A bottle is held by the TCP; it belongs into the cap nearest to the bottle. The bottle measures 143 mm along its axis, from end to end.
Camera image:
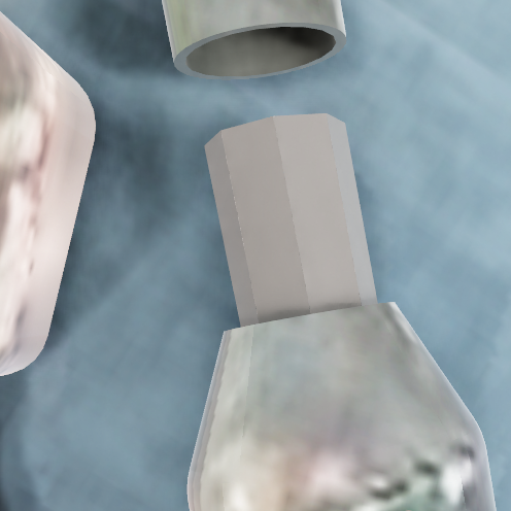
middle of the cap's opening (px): (261, 53)
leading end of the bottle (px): (274, 133)
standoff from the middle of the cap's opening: 13 mm
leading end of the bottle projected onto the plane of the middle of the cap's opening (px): (260, 50)
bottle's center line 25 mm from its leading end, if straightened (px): (303, 292)
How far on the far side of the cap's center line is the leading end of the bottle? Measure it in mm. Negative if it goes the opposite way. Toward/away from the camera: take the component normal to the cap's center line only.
-2
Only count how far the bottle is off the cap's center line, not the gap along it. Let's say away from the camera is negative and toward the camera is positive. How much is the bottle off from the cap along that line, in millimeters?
+2 mm
